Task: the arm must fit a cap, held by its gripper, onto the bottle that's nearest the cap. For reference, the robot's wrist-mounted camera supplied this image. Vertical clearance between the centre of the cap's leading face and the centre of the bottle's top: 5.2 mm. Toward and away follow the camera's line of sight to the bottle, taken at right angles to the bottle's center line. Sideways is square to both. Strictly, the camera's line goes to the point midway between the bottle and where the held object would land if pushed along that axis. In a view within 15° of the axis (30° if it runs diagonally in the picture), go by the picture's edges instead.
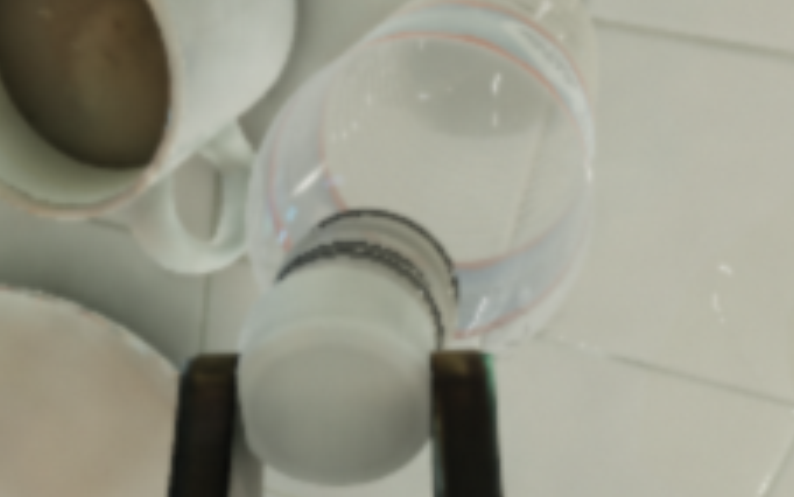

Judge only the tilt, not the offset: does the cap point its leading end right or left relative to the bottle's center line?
left
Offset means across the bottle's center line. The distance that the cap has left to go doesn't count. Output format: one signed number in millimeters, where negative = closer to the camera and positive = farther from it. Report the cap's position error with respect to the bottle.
-1
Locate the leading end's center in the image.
(335, 351)
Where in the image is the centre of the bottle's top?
(343, 342)
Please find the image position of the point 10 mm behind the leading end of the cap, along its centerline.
(333, 398)
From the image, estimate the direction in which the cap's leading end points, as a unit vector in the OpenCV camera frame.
[0.11, -0.53, 0.84]
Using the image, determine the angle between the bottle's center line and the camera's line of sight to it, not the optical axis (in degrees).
33
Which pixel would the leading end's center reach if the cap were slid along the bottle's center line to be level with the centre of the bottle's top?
(345, 333)
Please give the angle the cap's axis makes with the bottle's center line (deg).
14
